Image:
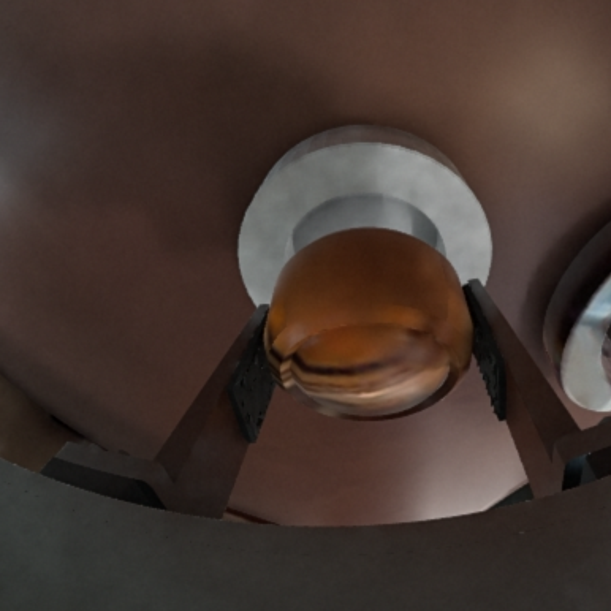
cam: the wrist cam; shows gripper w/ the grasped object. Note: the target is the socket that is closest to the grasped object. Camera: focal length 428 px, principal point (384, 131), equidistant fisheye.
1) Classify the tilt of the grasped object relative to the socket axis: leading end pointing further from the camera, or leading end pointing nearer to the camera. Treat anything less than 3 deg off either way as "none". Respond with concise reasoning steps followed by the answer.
Leading end at (367, 294)
30 mm back along its center line: (369, 358)
If it were straight, that would be at (370, 348)
The difference has a component of 9.8 px further from the camera
At about 2.22 px/mm, that's 9.8 / 2.22 = 4.4 mm
Its tail end leans asin(4.4 / 30) = 8° that way, so its leading end points nearer to the camera
=> Nearer
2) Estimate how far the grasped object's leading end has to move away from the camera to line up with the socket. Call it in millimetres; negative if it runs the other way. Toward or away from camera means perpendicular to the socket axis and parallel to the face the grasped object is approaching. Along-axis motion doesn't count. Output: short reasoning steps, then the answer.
Leading end at (367, 294), socket at (365, 267)
Gap along the axis ≈ 31.7 mm
Pushed straight in, it lands at (366, 252)
Its miss has a component of 14.8 px nearer to the camera
Scale that way ≈ 1.93 px/mm
Offset = 14.8 / 1.93 = 7.7 mm
=> 7.7
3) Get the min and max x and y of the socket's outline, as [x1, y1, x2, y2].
[284, 192, 446, 329]
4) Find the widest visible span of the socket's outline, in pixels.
163
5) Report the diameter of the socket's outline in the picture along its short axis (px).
136
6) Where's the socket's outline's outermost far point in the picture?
(367, 329)
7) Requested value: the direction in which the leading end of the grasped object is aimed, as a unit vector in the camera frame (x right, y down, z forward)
[-0.05, -0.38, 0.92]
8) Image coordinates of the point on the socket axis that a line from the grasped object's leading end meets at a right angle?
(366, 310)
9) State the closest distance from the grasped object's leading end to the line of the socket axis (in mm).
7.7
